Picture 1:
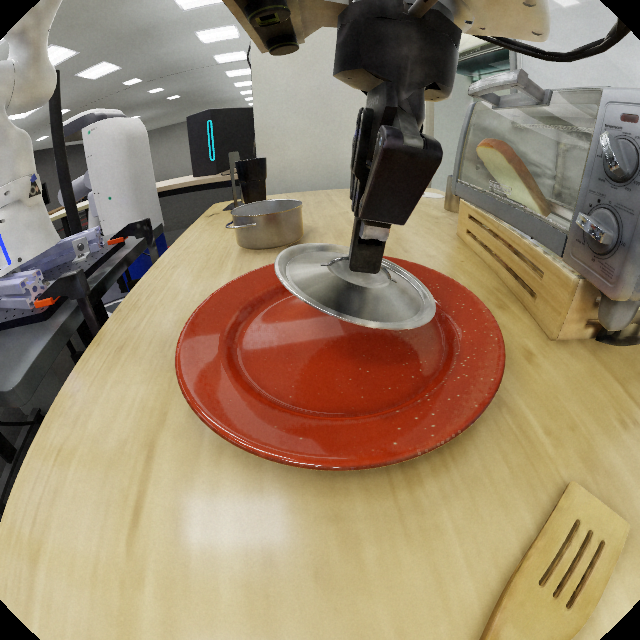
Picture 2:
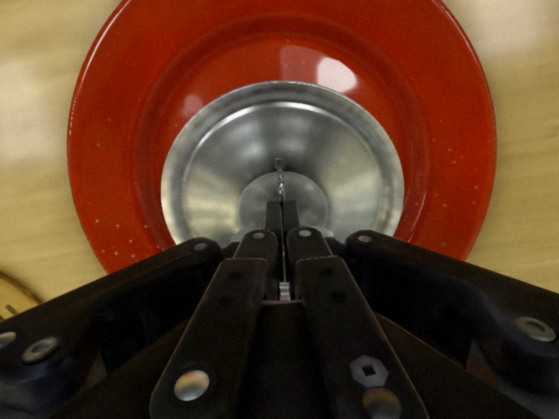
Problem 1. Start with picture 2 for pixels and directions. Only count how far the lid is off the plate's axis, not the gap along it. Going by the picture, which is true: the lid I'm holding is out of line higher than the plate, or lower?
lower
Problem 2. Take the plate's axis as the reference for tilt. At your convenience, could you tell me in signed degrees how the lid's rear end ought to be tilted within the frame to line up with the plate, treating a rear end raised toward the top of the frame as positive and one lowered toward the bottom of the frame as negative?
+16°
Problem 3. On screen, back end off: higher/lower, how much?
Lower, 16°
